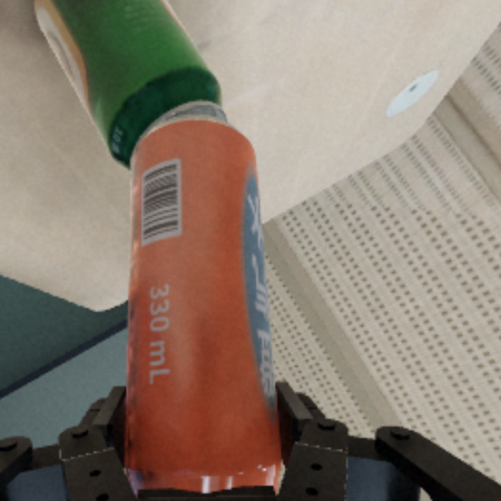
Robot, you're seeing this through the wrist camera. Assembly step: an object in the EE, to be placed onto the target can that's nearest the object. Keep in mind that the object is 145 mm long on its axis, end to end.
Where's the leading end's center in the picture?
(193, 153)

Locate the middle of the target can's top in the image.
(181, 150)

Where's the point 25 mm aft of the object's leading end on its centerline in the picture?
(194, 201)

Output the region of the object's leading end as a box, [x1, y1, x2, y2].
[140, 112, 246, 185]

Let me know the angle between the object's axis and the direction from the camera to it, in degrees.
51

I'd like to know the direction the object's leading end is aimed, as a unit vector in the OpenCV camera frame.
[-0.02, -0.96, 0.27]

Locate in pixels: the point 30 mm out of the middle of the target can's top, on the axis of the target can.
(209, 197)

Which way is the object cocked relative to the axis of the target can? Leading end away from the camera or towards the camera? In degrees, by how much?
13 degrees away

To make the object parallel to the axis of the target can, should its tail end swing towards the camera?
No

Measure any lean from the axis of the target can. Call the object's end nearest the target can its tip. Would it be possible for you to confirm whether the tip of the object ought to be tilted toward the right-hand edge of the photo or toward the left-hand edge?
It ought to be tilted toward the left-hand edge.

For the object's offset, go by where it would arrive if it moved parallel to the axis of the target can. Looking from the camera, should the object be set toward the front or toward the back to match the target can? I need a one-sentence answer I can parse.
It should be set toward the back.
